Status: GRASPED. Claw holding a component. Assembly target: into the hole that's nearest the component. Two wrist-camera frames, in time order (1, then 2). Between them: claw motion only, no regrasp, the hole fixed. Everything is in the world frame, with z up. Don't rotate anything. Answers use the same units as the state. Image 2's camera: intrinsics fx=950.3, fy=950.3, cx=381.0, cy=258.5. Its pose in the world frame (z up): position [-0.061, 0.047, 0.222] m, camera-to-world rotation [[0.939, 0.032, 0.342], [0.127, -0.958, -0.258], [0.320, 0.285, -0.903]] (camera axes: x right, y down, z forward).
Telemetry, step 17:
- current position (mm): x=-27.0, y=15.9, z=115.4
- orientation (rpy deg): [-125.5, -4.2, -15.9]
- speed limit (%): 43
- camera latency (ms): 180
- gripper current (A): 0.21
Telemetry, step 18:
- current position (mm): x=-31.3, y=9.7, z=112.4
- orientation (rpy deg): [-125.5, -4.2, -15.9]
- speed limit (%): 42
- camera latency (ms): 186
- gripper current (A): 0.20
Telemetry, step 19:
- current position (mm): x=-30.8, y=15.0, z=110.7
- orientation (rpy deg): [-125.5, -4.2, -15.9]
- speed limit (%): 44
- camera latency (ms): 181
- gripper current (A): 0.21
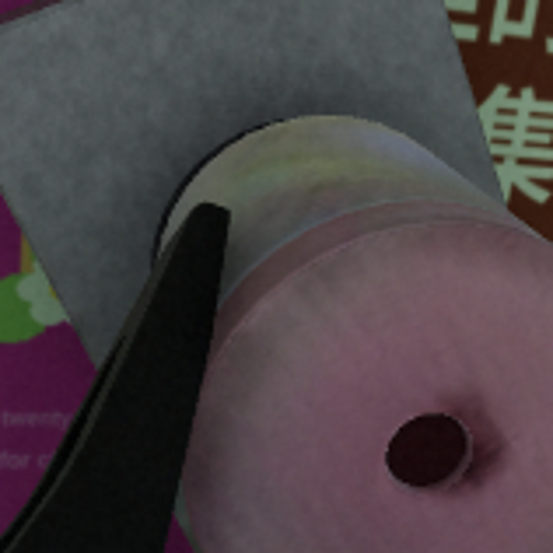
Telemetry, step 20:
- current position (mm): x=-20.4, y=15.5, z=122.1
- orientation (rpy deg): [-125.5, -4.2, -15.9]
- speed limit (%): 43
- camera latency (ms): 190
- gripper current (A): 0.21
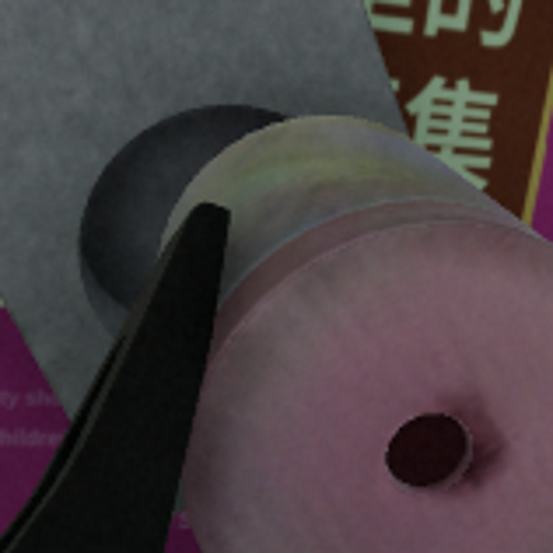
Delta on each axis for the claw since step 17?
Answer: x=6.6, y=-0.4, z=6.7

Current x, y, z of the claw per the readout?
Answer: x=-20.4, y=15.5, z=122.1

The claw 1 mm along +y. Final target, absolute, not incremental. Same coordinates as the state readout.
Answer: x=-20.4, y=16.5, z=122.1
